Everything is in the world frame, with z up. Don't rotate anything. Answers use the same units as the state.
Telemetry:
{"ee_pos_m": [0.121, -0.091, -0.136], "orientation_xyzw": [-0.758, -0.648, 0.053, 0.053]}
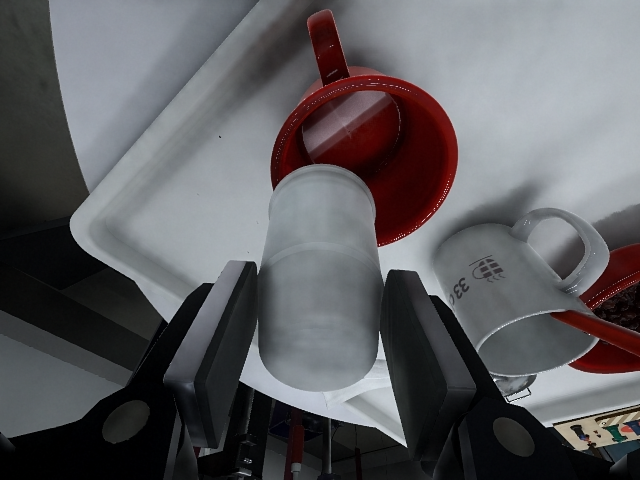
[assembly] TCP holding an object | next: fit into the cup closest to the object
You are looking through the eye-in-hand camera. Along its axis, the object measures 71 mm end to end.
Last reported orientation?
[-0.758, -0.648, 0.053, 0.053]
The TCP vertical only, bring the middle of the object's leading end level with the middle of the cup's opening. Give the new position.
[0.121, -0.091, -0.162]
